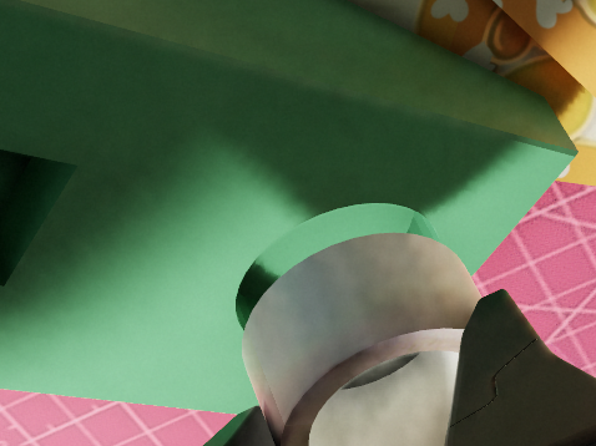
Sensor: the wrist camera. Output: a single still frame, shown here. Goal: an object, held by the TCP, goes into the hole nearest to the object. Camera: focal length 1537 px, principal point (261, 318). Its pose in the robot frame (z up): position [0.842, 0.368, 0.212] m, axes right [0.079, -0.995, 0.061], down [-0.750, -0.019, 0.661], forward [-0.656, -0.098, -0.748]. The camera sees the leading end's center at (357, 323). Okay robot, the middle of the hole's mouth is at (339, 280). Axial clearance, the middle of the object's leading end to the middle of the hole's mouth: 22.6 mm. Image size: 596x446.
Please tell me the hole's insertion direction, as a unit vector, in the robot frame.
[0.15, 0.26, -0.95]
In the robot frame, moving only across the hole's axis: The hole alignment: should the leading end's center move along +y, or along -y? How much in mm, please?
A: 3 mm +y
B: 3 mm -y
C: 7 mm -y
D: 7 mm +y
C
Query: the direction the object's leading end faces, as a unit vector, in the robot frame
[0.06, 0.23, -0.97]
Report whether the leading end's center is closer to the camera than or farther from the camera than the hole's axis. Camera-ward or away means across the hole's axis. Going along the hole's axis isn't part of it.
Closer
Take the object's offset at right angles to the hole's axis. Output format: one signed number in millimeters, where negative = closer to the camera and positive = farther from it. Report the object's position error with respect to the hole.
-19
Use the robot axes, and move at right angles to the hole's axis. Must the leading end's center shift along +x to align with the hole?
No
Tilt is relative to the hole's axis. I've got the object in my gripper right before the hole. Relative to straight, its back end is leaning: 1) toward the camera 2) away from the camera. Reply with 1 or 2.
1
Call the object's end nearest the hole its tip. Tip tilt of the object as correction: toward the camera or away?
As correction, the tip should be tilted 5° toward the camera.
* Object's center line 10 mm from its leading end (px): (380, 373)
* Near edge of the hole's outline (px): (310, 218)
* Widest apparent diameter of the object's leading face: 241 px
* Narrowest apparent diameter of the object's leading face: 154 px
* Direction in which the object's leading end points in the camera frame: [-0.28, -0.69, 0.66]
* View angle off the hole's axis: 54°
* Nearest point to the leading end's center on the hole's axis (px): (388, 388)
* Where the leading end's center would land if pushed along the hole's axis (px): (306, 212)
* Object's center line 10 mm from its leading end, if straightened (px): (382, 377)
